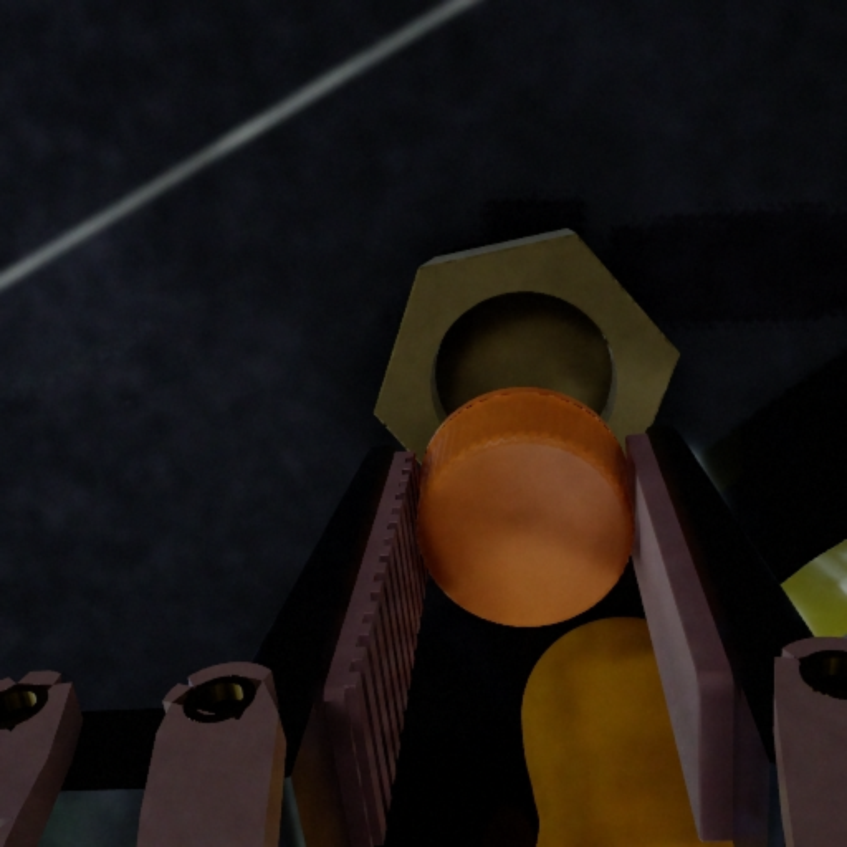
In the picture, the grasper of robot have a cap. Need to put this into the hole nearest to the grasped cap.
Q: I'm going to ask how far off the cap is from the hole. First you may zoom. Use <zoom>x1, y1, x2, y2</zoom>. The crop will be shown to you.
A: <zoom>340, 180, 840, 680</zoom>
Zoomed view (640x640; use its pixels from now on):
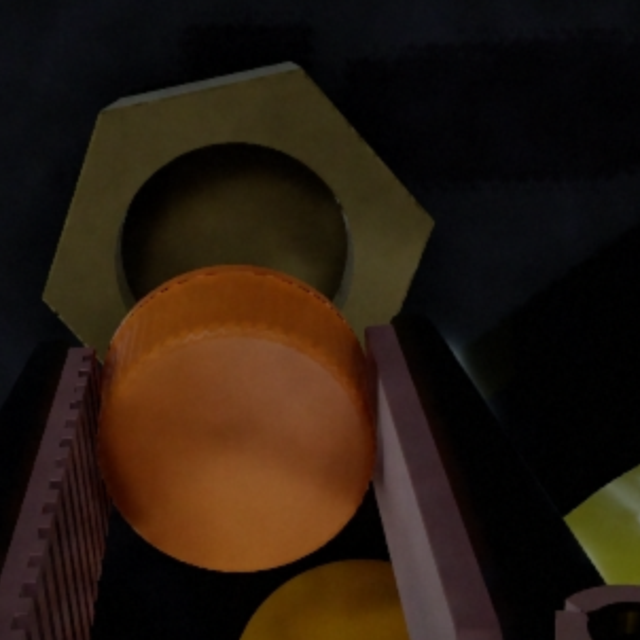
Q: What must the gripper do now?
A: Tilt the cap's tail end 6.2° up in the image, pivoting on its leading end. Move the cap 9 mm up in the image. Then push it straight in.
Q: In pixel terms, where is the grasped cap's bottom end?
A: [233, 391]
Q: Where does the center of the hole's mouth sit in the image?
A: [233, 262]
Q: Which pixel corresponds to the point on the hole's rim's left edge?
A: [114, 259]
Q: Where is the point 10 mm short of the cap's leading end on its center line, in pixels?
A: [234, 426]
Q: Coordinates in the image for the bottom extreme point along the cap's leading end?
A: [230, 508]
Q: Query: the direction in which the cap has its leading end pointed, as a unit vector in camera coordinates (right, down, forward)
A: [0.10, -0.34, 0.94]
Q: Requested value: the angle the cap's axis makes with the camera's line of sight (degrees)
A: 23.7
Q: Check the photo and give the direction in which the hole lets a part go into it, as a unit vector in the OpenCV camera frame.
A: [0.11, -0.24, 0.97]
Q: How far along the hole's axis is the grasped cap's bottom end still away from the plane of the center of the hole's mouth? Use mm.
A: Hard to tell from nearly end-on: roughly 23 to 42 mm. A look from the side would settle it.
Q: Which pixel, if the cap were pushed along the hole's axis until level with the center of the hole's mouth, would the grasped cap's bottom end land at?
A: [233, 321]
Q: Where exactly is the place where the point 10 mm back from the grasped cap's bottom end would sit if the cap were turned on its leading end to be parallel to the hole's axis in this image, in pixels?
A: [234, 417]
